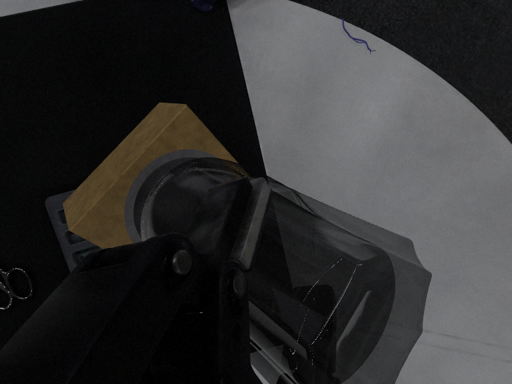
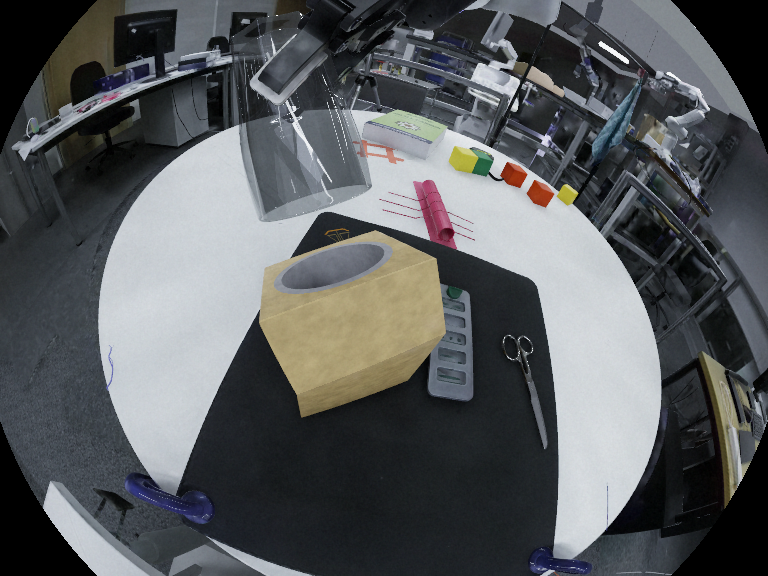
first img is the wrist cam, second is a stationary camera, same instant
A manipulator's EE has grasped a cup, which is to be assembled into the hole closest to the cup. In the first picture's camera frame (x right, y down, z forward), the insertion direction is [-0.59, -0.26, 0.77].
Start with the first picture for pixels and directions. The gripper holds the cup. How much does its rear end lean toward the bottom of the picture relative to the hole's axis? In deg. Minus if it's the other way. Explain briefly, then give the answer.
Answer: Leading end at (205, 219)
50 mm back along its center line: (248, 248)
If it were straight, that would be at (251, 253)
The difference has a component of 5.3 px toward the top of the picture
At about 1.81 px/mm, that's 5.3 / 1.81 = 2.9 mm
Its rear end leans asin(2.9 / 50) = 3° that way, so its leading end points toward the bottom of the picture
So: -3

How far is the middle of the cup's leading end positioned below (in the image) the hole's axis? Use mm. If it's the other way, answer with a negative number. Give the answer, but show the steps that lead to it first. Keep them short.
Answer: Leading end at (205, 219), hole at (187, 207)
Gap along the axis ≈ 49.1 mm
Pushed straight in, it lands at (176, 197)
Its miss has a component of 12.4 px toward the top of the picture
Scale that way ≈ 1.22 px/mm
Offset = 12.4 / 1.22 = 10.2 mm
So: -10.2

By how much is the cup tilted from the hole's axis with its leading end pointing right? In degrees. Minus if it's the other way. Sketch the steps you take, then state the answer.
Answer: Leading end at (205, 219)
50 mm back along its center line: (248, 248)
If it were straight, that would be at (251, 253)
The difference has a component of 2.9 px left
At about 1.8 px/mm, that's 2.9 / 1.8 = 1.6 mm
Its rear end leans asin(1.6 / 50) = 2° that way, so its leading end points right
So: 2

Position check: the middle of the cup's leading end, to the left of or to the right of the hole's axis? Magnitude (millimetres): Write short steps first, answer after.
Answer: Leading end at (205, 219), hole at (187, 207)
Gap along the axis ≈ 49.1 mm
Pushed straight in, it lands at (176, 197)
Its miss has a component of 10.0 px left
Scale that way ≈ 1.27 px/mm
Offset = 10.0 / 1.27 = 7.9 mm
So: Left, 7.9 mm
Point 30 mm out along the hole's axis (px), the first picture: (204, 220)
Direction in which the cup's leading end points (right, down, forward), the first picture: [-0.56, -0.21, 0.80]
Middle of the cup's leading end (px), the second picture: (314, 200)
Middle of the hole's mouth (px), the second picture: (331, 263)
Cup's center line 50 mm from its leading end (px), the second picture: (295, 128)
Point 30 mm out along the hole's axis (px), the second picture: (320, 225)
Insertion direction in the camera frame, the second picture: [0.21, 0.88, 0.43]
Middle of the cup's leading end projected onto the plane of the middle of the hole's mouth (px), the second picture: (334, 268)
